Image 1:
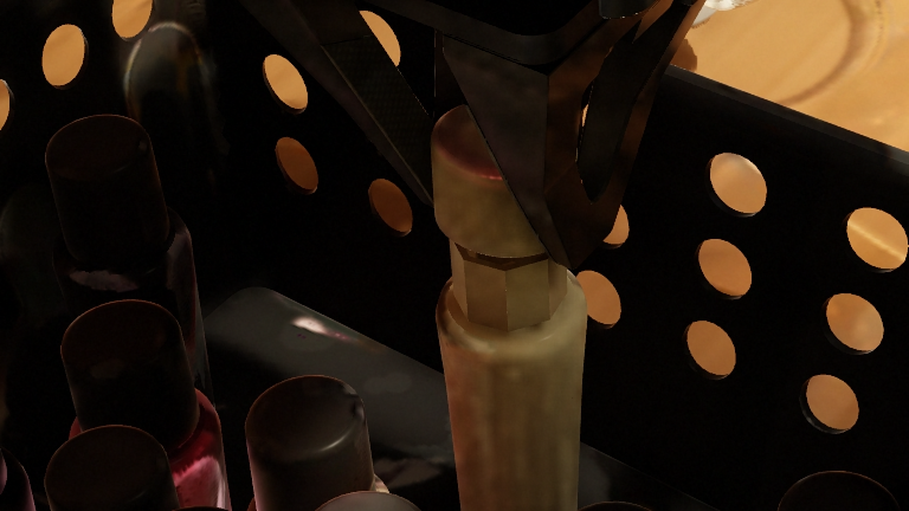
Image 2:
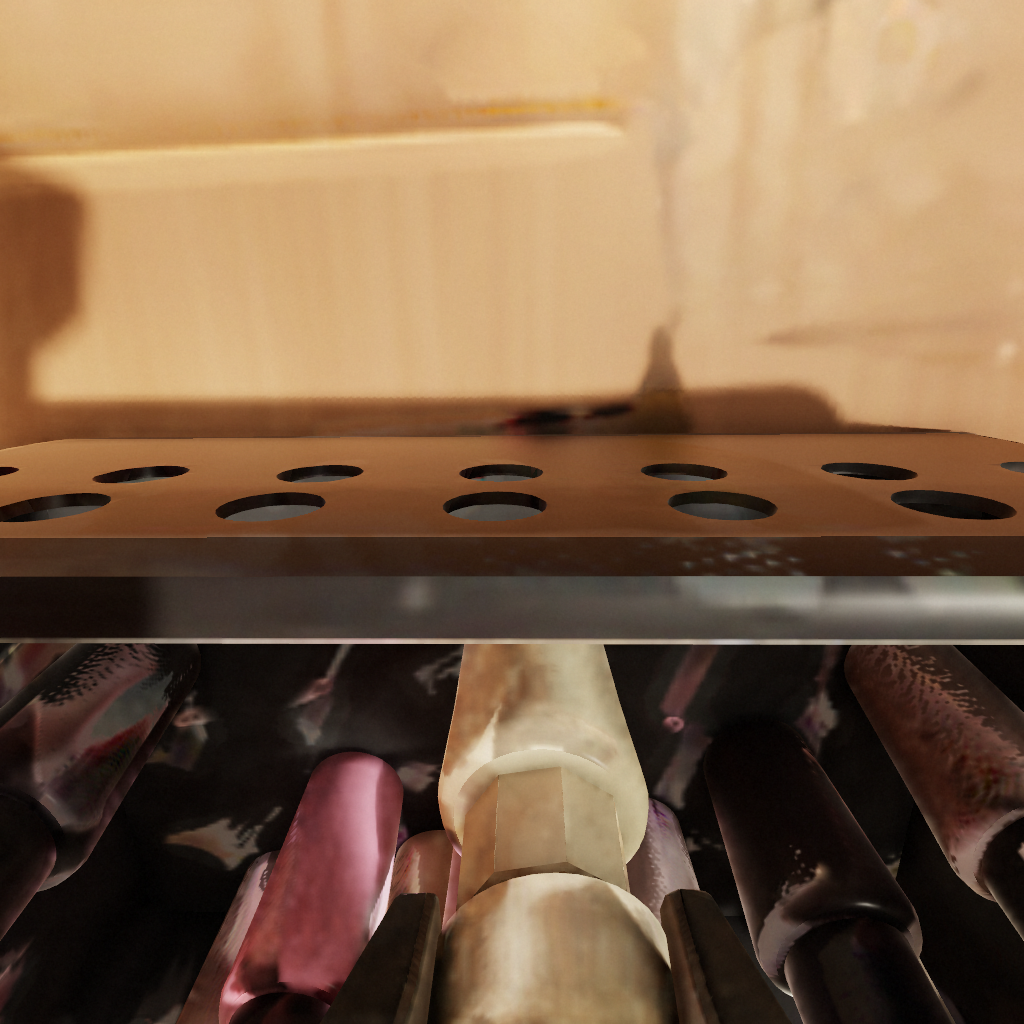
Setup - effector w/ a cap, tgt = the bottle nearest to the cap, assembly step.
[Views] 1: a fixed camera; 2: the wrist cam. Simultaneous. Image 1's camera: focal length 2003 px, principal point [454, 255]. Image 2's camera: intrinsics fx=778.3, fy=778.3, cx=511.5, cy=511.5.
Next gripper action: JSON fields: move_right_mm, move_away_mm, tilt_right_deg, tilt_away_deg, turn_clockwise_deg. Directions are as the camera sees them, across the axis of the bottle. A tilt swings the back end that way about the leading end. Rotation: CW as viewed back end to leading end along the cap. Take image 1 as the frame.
{"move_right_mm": -0.2, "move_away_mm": 0.2, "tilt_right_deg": -2, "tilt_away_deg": -3, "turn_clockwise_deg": 0}
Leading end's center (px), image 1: [507, 218]
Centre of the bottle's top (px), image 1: [507, 232]
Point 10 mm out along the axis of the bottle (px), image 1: [504, 192]
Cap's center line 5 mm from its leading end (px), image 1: [507, 197]
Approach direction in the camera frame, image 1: [0.06, 0.75, 0.66]
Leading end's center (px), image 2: [550, 958]
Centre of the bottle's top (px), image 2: [547, 930]
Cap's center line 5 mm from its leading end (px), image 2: [551, 997]
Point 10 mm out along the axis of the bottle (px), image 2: [549, 1009]
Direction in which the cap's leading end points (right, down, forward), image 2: [0.02, -0.32, 0.95]
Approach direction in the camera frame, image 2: [0.02, -0.38, 0.92]
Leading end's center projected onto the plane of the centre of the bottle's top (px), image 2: [549, 930]
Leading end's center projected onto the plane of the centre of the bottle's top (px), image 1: [508, 232]
